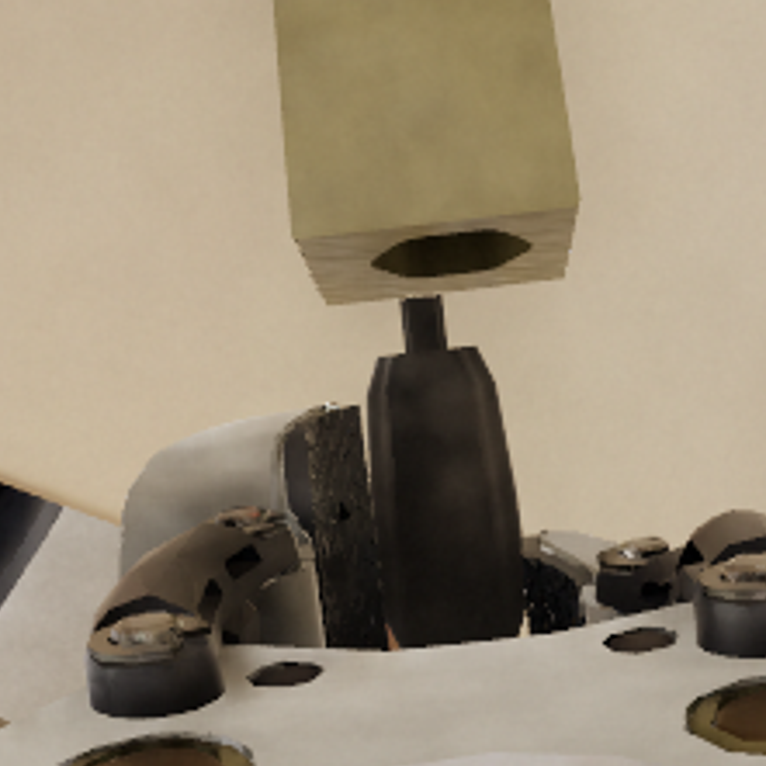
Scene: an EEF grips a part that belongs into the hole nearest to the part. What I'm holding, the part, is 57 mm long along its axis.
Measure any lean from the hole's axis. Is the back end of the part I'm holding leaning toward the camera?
No.
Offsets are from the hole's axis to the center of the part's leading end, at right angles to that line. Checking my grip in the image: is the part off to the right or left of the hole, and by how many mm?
Left, 5 mm
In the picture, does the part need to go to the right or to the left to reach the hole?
It needs to go to the right.
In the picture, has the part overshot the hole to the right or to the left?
It has overshot to the left.
